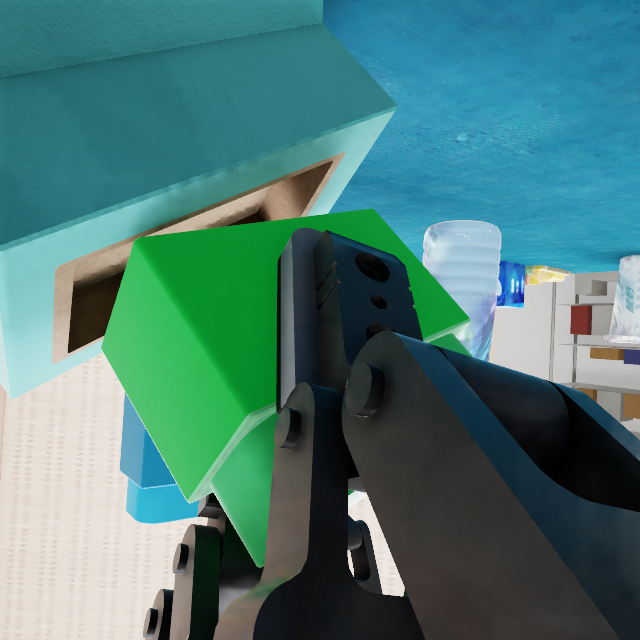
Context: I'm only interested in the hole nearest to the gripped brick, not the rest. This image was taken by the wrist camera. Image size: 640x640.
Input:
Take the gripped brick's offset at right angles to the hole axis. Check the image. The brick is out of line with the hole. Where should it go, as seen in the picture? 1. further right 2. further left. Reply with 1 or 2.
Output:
2
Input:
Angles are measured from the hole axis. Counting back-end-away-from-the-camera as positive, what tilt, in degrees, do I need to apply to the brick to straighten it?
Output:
12 degrees
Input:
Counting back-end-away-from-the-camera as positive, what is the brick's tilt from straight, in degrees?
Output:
-12 degrees
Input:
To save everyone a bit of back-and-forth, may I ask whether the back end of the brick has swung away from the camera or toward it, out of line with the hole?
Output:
Toward
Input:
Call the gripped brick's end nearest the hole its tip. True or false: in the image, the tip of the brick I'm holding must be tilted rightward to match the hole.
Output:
False
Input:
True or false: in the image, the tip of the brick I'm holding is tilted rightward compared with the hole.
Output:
True
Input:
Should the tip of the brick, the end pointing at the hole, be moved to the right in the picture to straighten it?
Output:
No
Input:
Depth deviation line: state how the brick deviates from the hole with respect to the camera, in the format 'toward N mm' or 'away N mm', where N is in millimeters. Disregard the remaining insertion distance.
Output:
toward 2.9 mm
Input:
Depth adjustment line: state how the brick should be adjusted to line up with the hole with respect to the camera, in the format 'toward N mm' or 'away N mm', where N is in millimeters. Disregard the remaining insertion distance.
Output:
away 2.9 mm
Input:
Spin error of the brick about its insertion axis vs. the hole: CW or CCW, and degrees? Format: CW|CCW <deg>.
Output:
CW 10
